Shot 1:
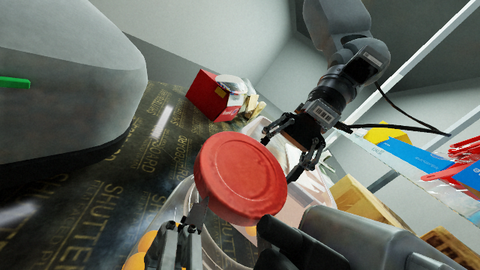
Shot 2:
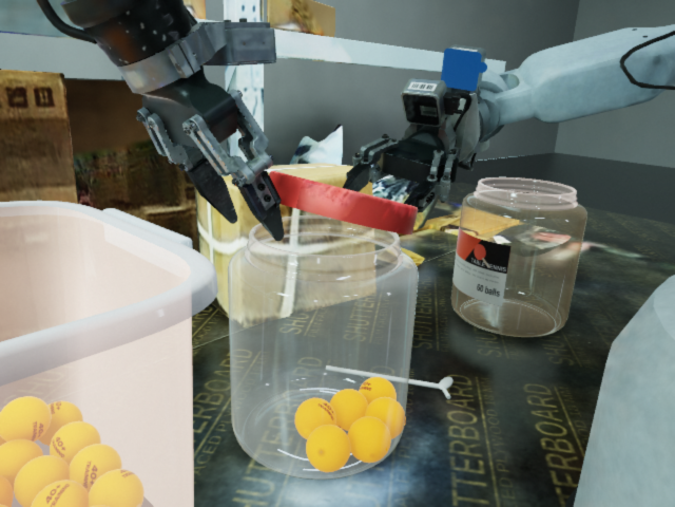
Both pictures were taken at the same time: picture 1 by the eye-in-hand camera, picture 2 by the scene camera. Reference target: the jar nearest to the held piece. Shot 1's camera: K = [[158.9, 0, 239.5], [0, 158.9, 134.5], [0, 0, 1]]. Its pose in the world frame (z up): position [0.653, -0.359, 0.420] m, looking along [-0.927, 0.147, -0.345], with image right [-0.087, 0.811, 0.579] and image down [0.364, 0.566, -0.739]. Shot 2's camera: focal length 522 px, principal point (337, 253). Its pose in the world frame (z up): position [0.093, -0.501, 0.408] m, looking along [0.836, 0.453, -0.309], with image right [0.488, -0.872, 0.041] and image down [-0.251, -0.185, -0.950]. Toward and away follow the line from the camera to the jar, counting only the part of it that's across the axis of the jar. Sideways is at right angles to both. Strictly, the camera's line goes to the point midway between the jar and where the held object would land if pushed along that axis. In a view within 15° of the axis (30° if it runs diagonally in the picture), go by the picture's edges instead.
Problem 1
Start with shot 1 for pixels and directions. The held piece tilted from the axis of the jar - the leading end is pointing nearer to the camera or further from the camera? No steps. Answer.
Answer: Further

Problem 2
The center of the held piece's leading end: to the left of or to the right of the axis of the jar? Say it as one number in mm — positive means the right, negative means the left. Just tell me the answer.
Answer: -33.1

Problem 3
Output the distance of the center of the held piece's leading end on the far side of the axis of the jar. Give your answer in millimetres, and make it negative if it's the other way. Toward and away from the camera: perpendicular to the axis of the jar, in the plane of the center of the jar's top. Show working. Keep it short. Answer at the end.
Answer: Shot 1: leading end at (239, 175), jar at (242, 208)
Shot 2: leading end at (338, 215), jar at (324, 233)
Let g be the gap along the axis, d the offset away from shot 1's camera, and s the offset to the right in shot 1
s ≈ -33.1 mm
In shot 1 it looks 25.0 mm out along the axis: 0.79 g + 0.61 d + 0.06 s = 25.0
In shot 2 it looks 15.4 mm out along the axis: 0.96 g - 0.16 d + 0.22 s = 15.4
Solving: g = 25.5 mm, d = 11.2 mm
So: 11.2
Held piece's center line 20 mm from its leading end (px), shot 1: (246, 167)
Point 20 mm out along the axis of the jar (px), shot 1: (252, 199)
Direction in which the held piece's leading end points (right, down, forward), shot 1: [-0.46, 0.67, 0.58]
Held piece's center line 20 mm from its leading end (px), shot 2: (343, 192)
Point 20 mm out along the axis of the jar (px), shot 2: (325, 211)
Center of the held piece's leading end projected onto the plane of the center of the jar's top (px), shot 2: (336, 244)
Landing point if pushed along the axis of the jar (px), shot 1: (229, 186)

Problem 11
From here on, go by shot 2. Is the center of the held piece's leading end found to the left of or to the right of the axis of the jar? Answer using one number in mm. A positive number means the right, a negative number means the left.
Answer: 10.9
